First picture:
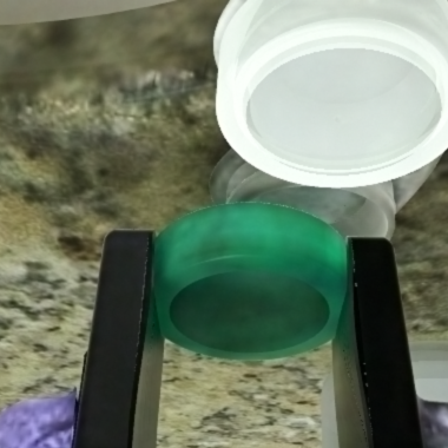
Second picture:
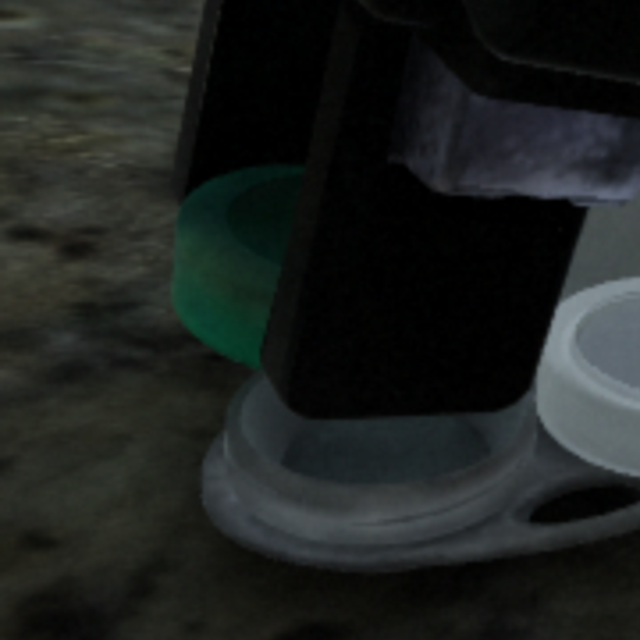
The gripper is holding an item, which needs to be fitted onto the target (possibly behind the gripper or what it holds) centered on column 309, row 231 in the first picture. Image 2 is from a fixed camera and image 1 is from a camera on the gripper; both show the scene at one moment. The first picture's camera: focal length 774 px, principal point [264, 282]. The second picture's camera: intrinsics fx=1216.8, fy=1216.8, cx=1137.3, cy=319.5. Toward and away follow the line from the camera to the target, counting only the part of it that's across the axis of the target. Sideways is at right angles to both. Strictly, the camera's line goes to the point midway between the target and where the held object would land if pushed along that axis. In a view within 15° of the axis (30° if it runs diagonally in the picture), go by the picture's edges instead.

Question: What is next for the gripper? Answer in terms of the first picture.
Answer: Tilt the item's rear end 6° further from the camera, pivoting on its leading end. Move the item 9 mm to the right and 1 mm further from the camera. Then push it straight on.

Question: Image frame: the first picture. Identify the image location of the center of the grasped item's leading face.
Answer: [249, 264]

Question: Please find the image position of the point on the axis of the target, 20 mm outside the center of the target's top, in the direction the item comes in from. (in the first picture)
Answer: [310, 349]

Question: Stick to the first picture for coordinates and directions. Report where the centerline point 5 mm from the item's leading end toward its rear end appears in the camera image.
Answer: [249, 291]

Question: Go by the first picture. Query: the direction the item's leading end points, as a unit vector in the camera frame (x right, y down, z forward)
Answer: [-0.01, -0.84, 0.55]

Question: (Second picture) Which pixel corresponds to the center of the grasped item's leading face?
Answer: [362, 305]

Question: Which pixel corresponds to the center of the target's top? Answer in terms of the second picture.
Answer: [390, 406]

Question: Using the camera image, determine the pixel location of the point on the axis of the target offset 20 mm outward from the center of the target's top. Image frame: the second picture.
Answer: [389, 232]

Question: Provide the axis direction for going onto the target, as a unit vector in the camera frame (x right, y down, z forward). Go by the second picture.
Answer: [-0.28, 0.84, 0.46]

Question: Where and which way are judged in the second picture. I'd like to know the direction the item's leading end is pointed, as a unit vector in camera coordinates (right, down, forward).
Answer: [-0.36, 0.84, 0.39]

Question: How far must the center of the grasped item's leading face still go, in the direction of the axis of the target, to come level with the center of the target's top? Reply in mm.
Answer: 7 mm

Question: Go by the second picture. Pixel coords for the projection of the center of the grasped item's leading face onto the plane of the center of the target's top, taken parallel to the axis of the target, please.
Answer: [362, 357]

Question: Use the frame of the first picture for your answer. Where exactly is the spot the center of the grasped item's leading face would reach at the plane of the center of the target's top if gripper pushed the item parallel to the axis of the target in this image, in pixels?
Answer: [251, 227]
